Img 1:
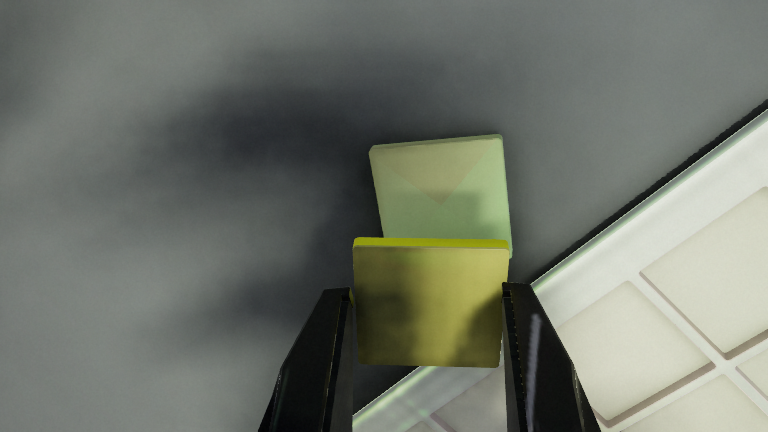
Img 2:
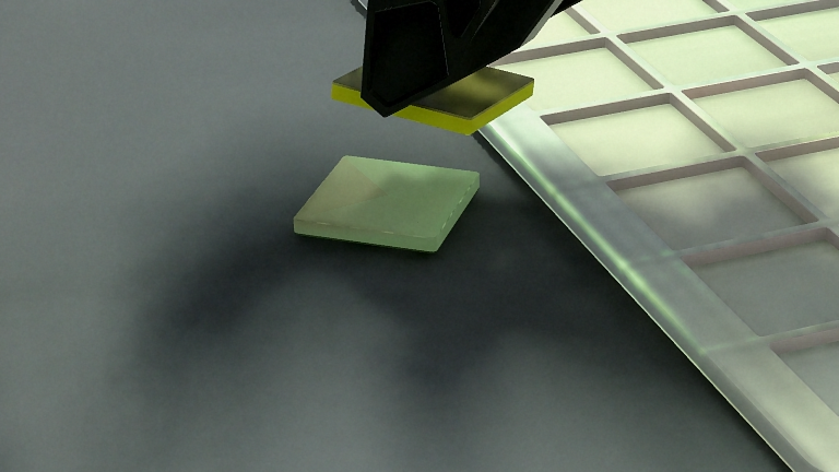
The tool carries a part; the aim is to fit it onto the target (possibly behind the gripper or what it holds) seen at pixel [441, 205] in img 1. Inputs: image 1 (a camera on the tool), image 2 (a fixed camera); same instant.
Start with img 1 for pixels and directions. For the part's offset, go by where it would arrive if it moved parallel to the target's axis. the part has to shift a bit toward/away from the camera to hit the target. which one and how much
toward, 9 mm
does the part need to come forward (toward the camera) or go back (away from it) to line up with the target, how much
forward, 9 mm
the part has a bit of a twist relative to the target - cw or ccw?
cw
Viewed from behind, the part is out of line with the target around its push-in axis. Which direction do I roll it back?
Counterclockwise
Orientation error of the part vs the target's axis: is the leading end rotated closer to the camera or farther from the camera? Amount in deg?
2° closer
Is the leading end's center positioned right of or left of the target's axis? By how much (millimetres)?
2 mm right
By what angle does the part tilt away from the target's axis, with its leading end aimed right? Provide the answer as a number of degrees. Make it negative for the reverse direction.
-8
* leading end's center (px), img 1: [429, 299]
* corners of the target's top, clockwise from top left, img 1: [367, 149], [501, 137], [513, 259], [388, 265]
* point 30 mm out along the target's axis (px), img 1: [419, 281]
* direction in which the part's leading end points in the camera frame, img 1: [0.06, -0.50, 0.87]
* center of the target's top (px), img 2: [387, 194]
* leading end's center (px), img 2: [433, 97]
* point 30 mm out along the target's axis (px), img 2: [382, 40]
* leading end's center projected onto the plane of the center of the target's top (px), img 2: [435, 203]
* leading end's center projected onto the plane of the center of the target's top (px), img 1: [442, 246]
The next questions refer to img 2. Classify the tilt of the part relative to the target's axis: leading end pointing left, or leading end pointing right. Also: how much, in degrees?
7° left
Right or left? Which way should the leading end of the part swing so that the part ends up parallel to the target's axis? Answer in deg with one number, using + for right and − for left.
7
